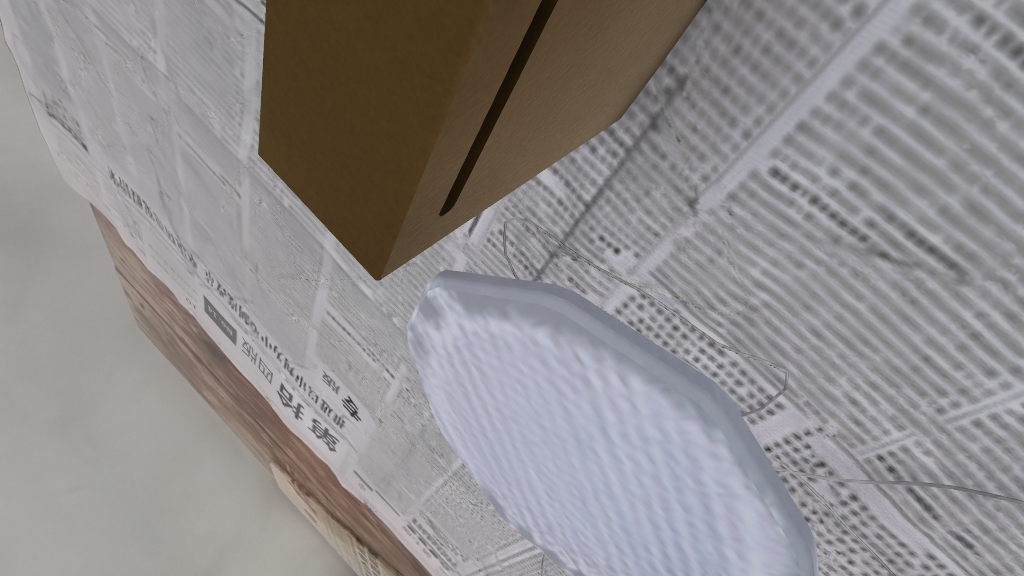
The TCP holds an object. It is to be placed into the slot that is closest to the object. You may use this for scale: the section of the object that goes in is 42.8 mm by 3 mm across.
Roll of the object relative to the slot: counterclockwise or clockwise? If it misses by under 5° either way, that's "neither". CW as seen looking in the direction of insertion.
neither

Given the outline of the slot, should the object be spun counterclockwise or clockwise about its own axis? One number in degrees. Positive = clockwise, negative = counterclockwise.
1.4

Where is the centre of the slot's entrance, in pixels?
[491, 119]

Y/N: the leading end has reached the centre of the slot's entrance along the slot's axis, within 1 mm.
no

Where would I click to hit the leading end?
[419, 298]

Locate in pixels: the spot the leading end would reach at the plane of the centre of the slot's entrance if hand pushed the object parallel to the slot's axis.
[354, 228]

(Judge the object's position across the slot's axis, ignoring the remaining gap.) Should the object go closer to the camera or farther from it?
Farther

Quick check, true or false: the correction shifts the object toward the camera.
False

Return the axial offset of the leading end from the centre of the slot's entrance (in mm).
11.8 mm

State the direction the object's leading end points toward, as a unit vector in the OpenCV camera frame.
[-0.68, -0.72, 0.09]

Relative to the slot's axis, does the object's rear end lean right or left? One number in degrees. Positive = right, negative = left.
-0.7

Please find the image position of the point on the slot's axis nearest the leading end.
[553, 182]
